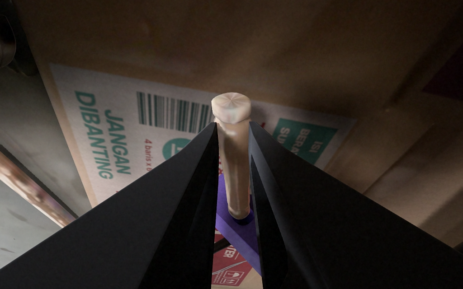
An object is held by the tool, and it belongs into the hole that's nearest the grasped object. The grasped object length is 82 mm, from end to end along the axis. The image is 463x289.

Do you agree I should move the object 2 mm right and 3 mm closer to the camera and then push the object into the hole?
Yes. It's already straight, so go ahead.
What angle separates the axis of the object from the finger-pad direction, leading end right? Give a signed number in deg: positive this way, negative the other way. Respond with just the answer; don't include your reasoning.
2
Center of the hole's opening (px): [242, 214]
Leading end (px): [239, 209]
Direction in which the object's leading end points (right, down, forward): [0.07, 0.76, 0.64]
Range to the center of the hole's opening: 14.4 cm
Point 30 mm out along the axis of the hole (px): [239, 186]
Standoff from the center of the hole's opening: 2 mm
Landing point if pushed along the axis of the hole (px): [239, 211]
